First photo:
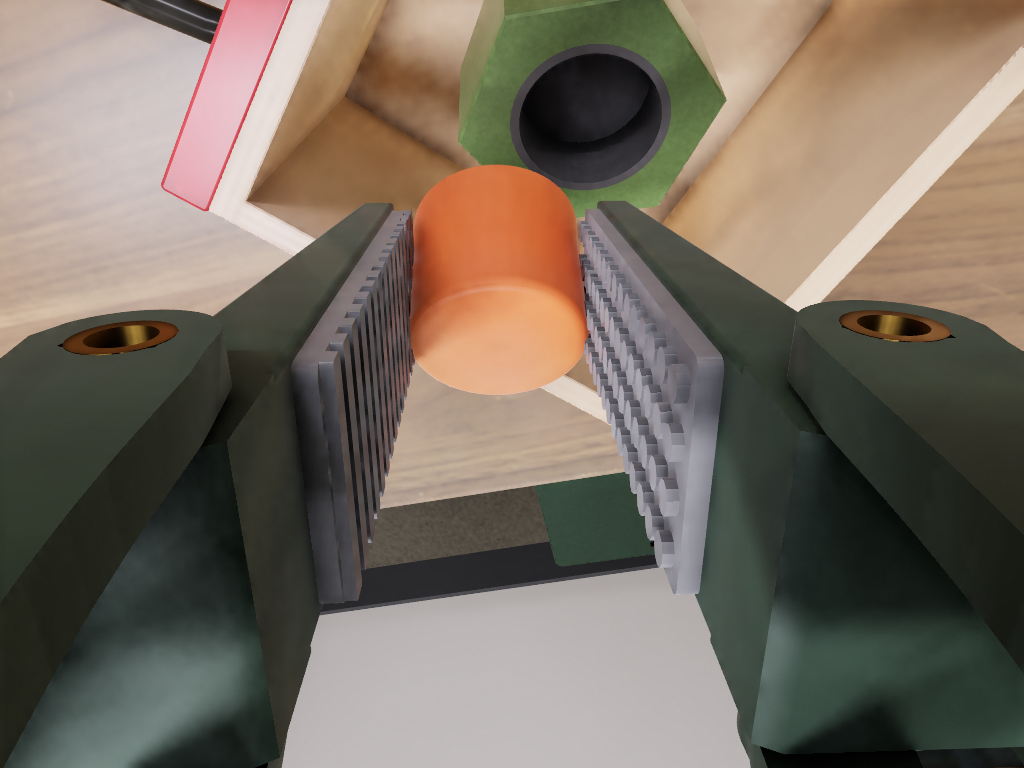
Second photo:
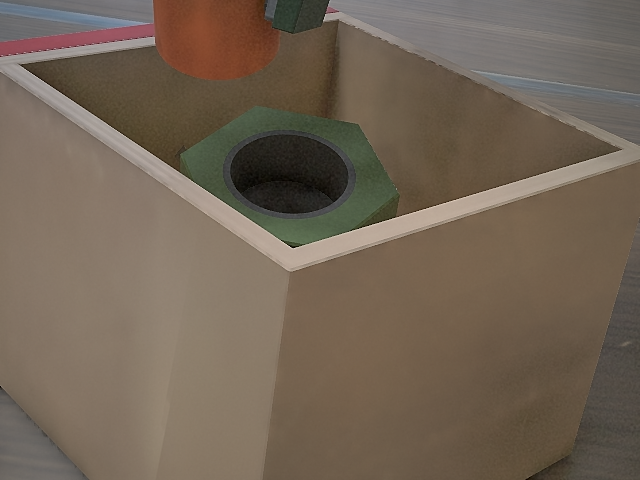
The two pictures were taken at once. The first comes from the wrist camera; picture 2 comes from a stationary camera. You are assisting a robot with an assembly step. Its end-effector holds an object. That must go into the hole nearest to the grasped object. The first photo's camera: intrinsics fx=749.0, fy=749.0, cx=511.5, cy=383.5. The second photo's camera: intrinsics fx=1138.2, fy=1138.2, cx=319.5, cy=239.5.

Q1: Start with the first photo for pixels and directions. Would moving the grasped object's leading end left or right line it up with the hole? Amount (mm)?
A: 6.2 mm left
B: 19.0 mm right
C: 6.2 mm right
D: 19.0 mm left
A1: B
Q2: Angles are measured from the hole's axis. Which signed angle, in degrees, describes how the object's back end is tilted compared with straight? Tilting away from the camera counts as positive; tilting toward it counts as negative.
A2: +4°
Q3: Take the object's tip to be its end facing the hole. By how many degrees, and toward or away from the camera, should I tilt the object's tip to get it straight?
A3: 4 degrees, away from the camera.
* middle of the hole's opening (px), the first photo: [590, 123]
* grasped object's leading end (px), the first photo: [495, 230]
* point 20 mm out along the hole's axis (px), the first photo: [600, 183]
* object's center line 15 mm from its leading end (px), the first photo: [497, 296]
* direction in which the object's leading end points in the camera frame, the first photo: [-0.03, -0.81, 0.58]
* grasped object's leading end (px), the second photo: [217, 39]
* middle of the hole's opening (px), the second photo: [289, 172]
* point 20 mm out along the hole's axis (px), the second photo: [295, 106]
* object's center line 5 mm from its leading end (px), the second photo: [217, 21]
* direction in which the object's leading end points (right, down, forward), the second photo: [-0.07, 0.65, 0.75]
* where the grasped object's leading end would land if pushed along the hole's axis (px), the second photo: [214, 151]
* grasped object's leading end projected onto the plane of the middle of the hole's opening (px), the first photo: [493, 125]
